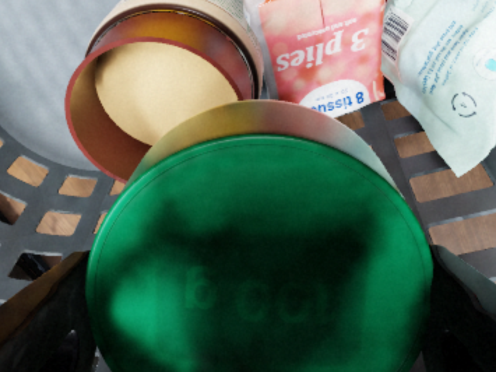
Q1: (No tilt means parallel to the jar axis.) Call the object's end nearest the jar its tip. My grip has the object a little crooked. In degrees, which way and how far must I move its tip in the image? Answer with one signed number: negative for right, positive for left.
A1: 2°
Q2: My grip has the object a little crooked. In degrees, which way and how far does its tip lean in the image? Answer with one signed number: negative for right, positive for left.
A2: -2°
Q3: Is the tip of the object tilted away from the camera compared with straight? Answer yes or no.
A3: yes
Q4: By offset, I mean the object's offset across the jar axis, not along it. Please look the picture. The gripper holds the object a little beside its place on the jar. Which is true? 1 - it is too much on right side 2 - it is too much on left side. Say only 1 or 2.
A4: 1
